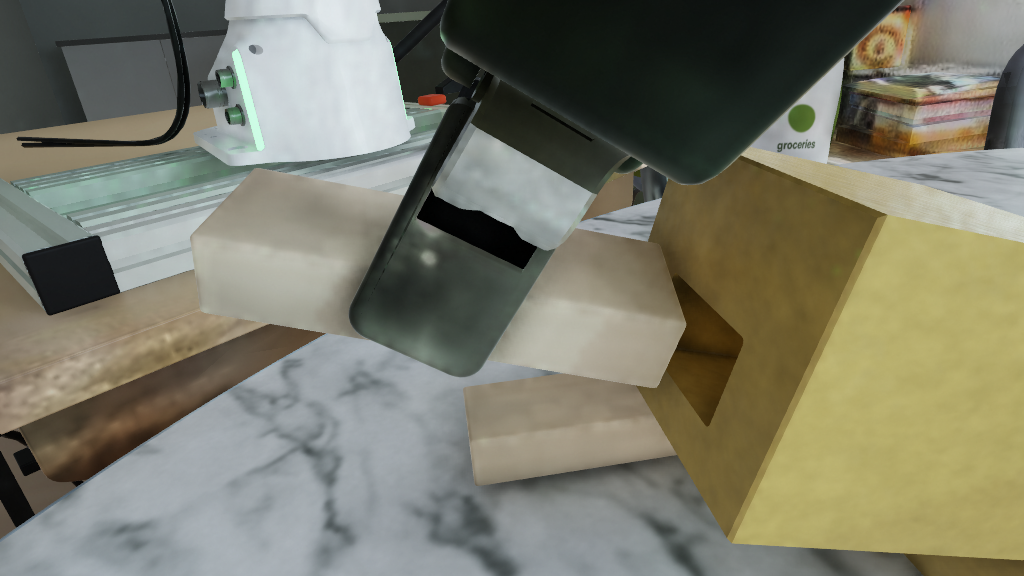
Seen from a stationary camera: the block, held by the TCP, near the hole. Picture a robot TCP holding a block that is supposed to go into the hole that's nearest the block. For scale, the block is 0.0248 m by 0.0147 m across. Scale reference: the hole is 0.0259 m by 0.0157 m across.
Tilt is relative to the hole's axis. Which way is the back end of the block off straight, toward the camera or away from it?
Away from the camera, by 8°.
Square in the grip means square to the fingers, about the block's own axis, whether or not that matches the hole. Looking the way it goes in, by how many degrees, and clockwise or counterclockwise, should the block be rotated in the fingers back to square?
It should be rotated 11° counterclockwise back to square.
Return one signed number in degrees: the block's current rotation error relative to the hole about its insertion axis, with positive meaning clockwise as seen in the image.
13
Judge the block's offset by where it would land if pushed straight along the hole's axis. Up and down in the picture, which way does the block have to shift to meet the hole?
Down
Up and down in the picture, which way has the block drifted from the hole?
Up
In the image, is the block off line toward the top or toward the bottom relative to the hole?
Toward the top
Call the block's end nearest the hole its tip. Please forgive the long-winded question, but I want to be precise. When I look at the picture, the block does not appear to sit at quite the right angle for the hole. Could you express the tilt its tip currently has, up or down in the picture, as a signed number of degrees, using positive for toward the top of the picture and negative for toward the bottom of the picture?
-2°
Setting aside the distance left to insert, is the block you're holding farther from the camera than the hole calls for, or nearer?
Farther
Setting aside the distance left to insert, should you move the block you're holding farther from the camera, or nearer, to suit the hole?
Nearer
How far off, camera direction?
7 mm too far from the camera.
